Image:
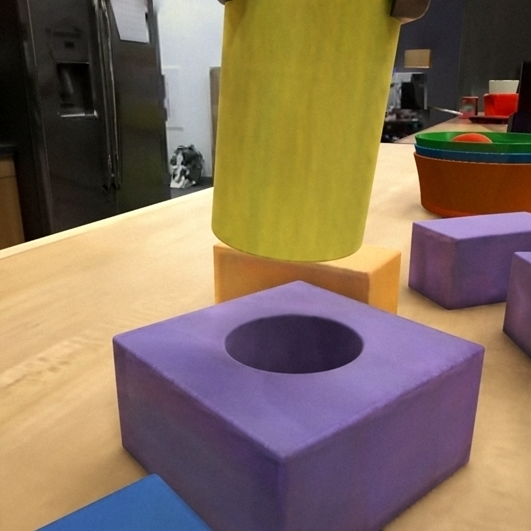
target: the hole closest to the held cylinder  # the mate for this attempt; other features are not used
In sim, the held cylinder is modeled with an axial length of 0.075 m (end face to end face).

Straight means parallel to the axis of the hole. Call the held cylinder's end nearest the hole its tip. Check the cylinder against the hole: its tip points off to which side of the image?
Left
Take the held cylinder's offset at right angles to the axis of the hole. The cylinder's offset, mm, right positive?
-2 mm
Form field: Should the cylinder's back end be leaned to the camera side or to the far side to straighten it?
The back end should be leaned 5° to the far side.
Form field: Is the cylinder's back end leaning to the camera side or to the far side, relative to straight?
The back end leans 5° to the camera side.
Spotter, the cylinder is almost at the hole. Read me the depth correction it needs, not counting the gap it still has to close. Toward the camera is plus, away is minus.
-7 mm
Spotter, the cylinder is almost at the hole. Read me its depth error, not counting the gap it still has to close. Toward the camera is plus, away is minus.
+7 mm
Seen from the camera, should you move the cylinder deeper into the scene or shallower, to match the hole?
Deeper
